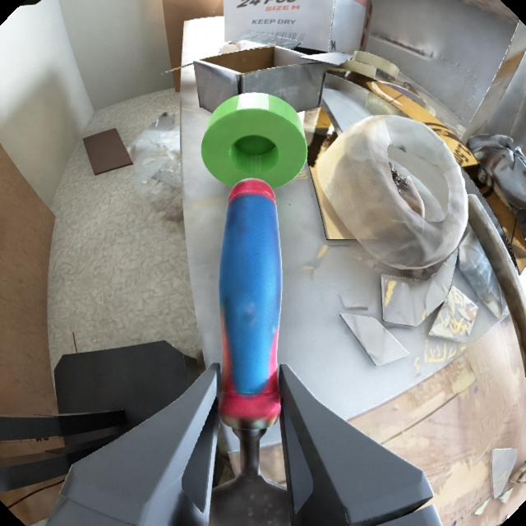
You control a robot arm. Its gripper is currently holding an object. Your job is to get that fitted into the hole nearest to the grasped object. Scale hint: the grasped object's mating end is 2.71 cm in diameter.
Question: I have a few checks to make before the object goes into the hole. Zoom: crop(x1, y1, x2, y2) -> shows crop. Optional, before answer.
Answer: crop(130, 120, 380, 370)
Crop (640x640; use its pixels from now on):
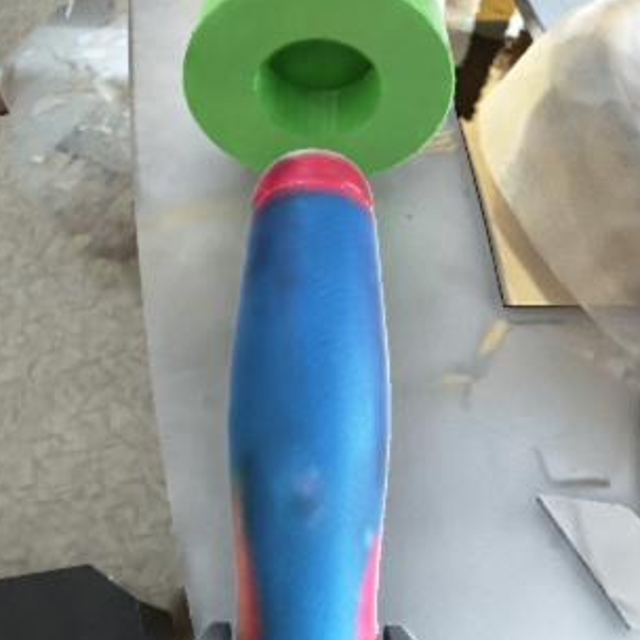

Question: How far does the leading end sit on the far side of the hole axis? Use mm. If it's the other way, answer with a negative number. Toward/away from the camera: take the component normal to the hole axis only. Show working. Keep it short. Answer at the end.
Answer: Leading end at x=313, y=178, hole at x=317, y=90
Gap along the axis ≈ 29.9 mm
Pushed straight in, it lands at x=318, y=96
Its miss has a component of 5.2 px to the far side
Scale that way ≈ 3.05 px/mm
Offset = 5.2 / 3.05 = 1.7 mm
=> 1.7

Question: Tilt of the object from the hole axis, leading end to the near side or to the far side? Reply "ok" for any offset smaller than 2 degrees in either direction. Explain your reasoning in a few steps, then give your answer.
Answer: If it were straight, the object would be seen about 45° from end-on
It's seen about 49° from end-on
Its rear end leans 49 - 45 = 4° to the far side, so its leading end points to the near side
=> near side

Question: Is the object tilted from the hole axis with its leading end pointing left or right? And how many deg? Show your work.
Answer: Leading end at x=313, y=178
50 mm back along its center line: x=308, y=388
If it were straight, that would be at x=303, y=381
The difference has a component of 5.6 px right
At about 5.55 px/mm, that's 5.6 / 5.55 = 1.0 mm
Its rear end leans asin(1.0 / 50) = 1° that way, so its leading end points left
=> left, 1 degree
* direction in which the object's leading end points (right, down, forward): [0.00, -0.92, 0.40]
